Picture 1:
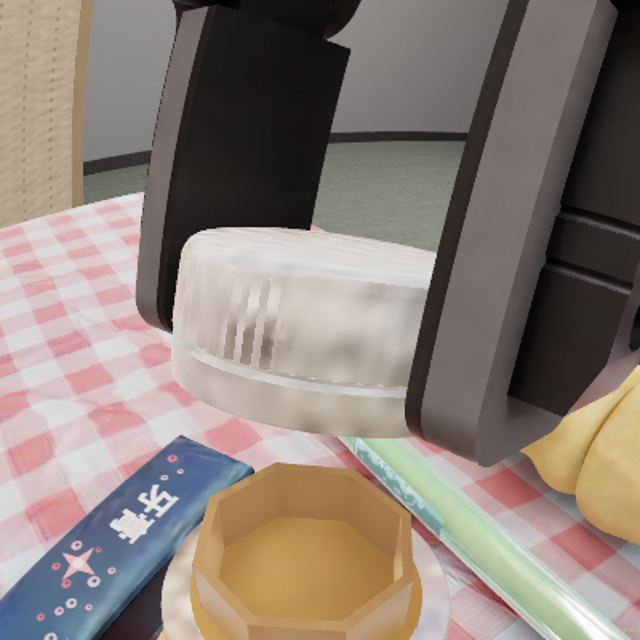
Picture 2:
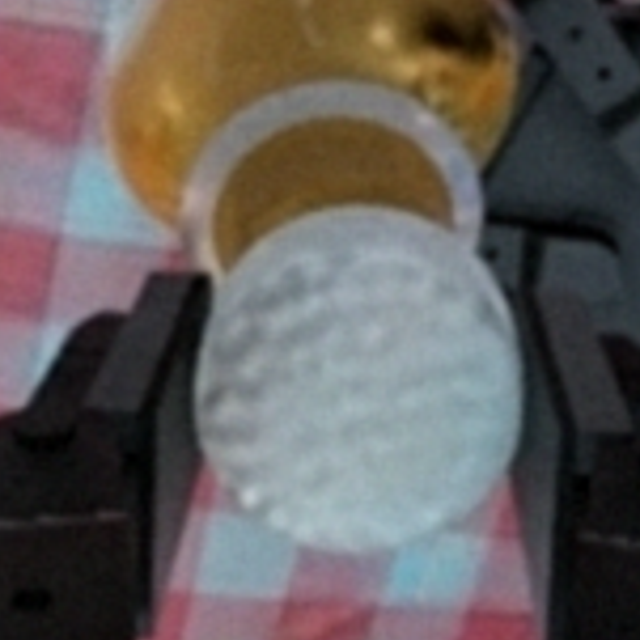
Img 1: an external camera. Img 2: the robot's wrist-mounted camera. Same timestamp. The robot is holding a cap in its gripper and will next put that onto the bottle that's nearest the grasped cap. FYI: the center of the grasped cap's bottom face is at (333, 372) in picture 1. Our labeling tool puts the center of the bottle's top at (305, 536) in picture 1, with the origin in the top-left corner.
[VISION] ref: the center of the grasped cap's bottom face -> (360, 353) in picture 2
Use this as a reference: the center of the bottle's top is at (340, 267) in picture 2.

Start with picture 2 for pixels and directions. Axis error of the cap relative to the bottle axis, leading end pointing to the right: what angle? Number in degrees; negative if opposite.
5.1
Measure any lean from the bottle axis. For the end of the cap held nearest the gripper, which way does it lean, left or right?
left
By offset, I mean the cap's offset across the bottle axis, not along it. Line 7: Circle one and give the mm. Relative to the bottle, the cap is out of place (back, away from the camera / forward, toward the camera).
Forward, toward the camera, 3 mm
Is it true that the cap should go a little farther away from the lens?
Yes
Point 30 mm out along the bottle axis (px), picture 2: (365, 417)
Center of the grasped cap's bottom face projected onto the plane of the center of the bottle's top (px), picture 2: (341, 244)
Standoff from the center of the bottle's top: 23 mm
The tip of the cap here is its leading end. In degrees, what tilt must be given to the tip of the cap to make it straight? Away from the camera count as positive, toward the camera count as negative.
-14.4°
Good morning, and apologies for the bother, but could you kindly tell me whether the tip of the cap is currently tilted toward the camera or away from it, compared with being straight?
Away
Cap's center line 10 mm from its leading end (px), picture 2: (359, 392)
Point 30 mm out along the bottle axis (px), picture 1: (315, 326)
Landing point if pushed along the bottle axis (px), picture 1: (323, 523)
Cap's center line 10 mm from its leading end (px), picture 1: (348, 281)
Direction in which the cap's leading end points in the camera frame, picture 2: [0.00, -0.17, 0.99]
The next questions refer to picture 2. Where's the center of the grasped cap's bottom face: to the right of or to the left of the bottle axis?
Right
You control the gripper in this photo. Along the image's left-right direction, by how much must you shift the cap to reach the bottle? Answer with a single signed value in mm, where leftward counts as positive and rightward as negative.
+1 mm
